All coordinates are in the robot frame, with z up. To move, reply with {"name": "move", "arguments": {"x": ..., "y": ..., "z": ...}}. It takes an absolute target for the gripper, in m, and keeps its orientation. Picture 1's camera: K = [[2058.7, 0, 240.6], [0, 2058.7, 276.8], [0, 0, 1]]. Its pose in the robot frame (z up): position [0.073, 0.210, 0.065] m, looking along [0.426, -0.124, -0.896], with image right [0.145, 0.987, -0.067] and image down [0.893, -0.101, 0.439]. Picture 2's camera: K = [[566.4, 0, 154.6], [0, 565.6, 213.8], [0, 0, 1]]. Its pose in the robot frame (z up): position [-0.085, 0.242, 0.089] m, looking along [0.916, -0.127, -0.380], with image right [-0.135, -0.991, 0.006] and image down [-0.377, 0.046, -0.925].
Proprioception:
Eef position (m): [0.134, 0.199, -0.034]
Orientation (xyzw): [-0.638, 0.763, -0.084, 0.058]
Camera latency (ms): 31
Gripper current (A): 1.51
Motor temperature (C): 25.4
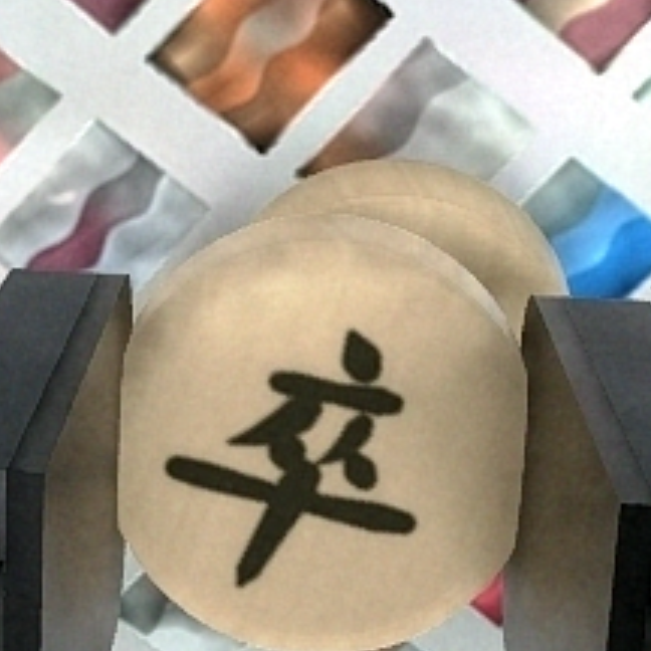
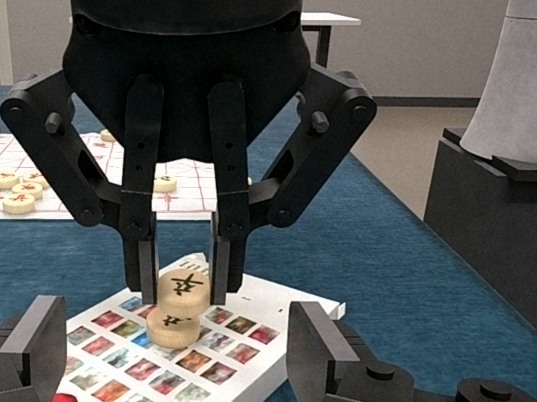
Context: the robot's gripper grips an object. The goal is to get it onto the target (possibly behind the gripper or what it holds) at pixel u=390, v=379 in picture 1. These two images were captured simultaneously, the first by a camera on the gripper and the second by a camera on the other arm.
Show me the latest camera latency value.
31 ms
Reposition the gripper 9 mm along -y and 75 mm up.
{"name": "move", "arguments": {"x": 0.134, "y": 0.190, "z": 0.041}}
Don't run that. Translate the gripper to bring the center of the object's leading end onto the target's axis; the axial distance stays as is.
{"name": "move", "arguments": {"x": 0.139, "y": 0.203, "z": -0.034}}
